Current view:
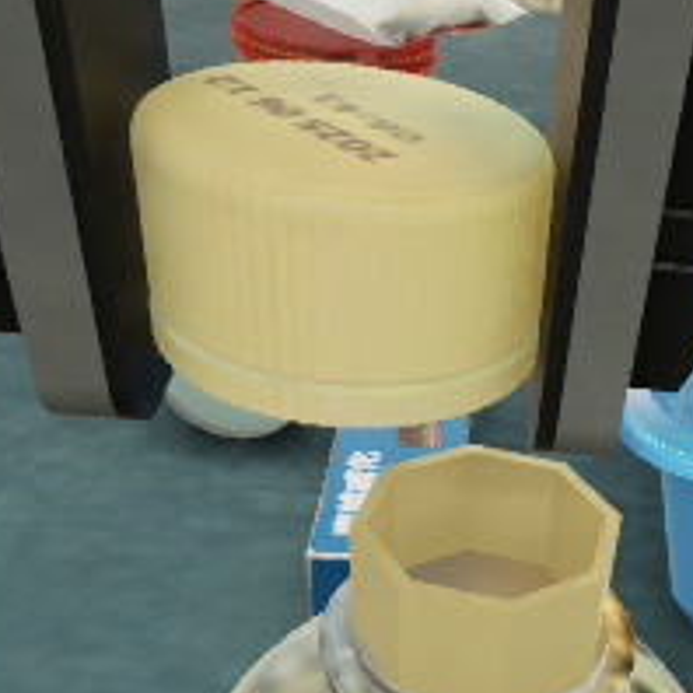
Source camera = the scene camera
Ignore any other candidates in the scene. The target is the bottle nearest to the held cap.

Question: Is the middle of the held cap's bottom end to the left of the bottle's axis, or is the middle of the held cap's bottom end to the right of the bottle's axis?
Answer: Left
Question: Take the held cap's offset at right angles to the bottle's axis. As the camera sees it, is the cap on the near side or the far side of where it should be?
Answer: the far side
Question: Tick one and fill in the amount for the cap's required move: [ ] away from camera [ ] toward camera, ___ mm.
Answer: Toward camera, 3.2 mm
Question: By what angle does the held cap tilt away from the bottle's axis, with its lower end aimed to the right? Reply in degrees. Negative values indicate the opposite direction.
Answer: -0.7
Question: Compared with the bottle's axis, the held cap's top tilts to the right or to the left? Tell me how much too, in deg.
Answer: Right, 0.7°
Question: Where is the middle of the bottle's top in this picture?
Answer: (490,520)
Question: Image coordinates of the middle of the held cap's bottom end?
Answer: (354,329)
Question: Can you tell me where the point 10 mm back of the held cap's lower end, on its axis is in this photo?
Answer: (353,211)
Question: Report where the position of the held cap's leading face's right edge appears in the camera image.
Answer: (539,344)
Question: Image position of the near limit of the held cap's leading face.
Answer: (341,429)
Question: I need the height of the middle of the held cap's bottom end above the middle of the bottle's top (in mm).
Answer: 17.0 mm
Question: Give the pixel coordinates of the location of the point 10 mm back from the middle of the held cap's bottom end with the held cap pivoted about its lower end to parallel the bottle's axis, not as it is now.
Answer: (351,211)
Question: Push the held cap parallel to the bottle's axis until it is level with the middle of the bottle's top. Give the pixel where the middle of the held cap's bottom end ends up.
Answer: (359,494)
